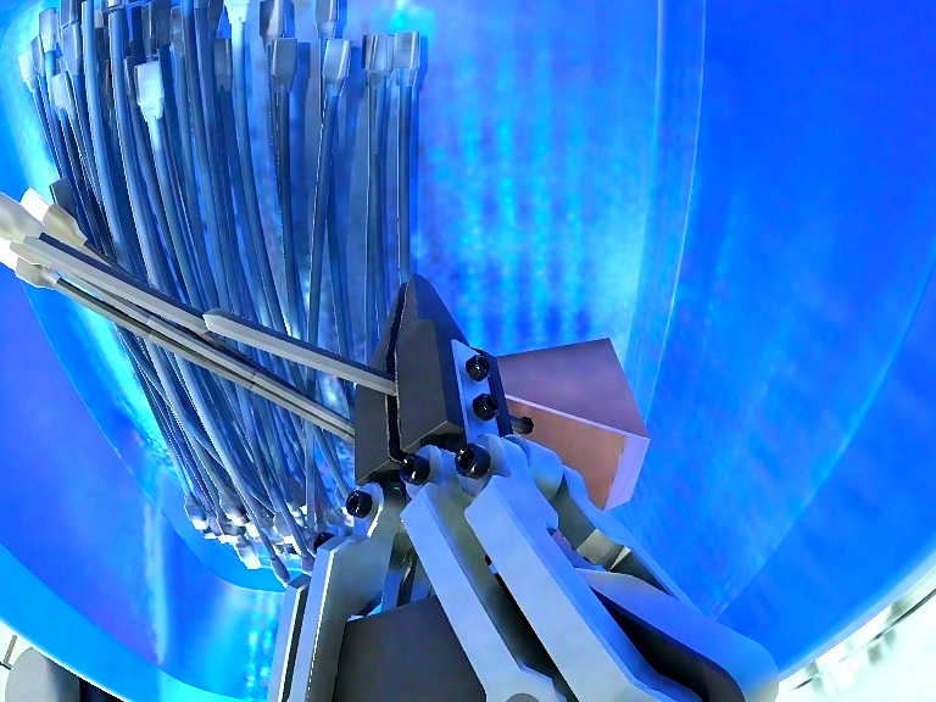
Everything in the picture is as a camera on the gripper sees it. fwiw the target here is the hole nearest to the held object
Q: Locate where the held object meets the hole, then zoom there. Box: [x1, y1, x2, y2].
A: [440, 330, 570, 460]
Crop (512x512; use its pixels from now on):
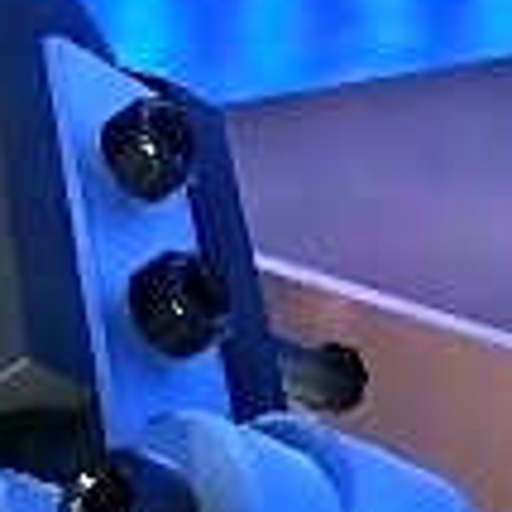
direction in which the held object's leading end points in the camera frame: [0.66, 0.30, 0.69]
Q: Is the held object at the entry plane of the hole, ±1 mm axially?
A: yes
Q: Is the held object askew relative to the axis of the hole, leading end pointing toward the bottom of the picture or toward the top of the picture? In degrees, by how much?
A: Can't tell exactly from this view: somewhere between 27° up and 14° down. A closer look or another angle would help.
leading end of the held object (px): [305, 375]
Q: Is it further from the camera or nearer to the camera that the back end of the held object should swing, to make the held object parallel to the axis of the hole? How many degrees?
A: Unclear from this view: somewhere between 49° nearer and 6° nearer. A closer look or another angle would help.
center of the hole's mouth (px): [332, 379]
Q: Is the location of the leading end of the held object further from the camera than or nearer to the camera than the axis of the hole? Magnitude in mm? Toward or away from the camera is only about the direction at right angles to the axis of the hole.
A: further, 2 mm
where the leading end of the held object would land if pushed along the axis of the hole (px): [307, 375]
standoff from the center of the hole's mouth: 0 mm
